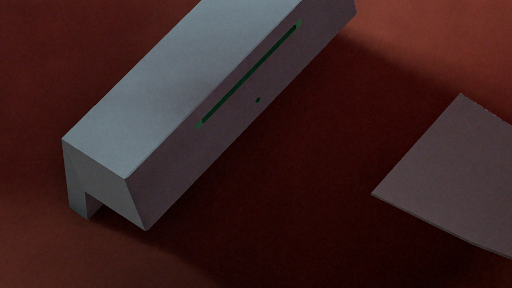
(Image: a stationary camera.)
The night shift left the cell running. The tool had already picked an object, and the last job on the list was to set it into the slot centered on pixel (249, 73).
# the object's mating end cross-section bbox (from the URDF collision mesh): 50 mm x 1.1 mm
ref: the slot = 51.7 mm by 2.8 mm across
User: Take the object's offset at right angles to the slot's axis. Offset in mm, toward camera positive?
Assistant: -6.4 mm

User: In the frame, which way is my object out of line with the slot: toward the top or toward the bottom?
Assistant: top
